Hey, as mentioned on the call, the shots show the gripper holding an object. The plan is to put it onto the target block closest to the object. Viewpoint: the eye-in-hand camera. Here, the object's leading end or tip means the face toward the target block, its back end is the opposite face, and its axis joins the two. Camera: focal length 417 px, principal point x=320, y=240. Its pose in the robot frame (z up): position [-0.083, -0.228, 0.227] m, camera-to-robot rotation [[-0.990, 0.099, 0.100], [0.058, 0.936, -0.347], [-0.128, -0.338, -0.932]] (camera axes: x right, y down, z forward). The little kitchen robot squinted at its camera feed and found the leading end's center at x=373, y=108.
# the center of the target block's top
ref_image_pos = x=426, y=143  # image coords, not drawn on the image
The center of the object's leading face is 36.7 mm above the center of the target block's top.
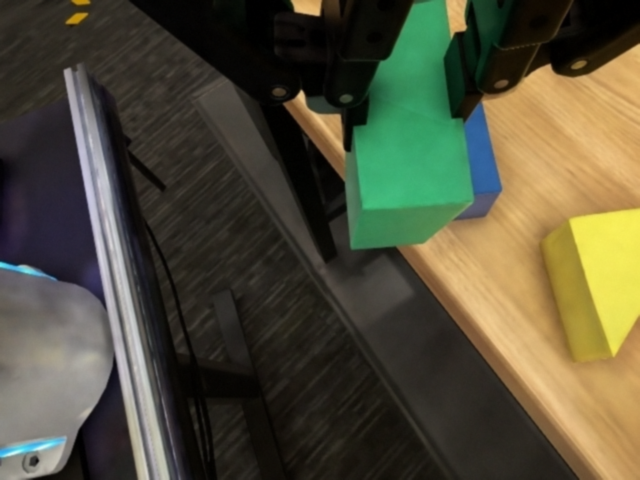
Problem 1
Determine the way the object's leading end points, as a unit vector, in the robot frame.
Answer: [0.09, -0.16, -0.98]
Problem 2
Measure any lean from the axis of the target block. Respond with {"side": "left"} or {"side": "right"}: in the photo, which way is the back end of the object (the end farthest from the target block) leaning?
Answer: {"side": "right"}
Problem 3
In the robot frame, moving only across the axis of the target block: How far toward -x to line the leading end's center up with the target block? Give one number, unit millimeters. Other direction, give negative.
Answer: 31
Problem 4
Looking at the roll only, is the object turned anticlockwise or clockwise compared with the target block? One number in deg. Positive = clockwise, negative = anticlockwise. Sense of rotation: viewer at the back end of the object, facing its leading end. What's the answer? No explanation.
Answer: 0
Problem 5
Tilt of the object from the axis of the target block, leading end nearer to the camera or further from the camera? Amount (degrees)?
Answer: further, 8°
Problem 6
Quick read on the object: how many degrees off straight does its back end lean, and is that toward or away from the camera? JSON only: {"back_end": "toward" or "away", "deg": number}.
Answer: {"back_end": "toward", "deg": 8}
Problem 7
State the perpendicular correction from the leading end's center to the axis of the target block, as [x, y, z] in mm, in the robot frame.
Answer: [-31.4, 2.7, 0.0]
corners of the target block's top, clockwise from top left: x=357, y=100, x=479, y=84, x=504, y=192, x=369, y=206
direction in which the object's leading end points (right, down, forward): [0.03, 0.19, 0.98]
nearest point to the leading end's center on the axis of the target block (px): x=433, y=104
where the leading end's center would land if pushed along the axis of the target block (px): x=373, y=145
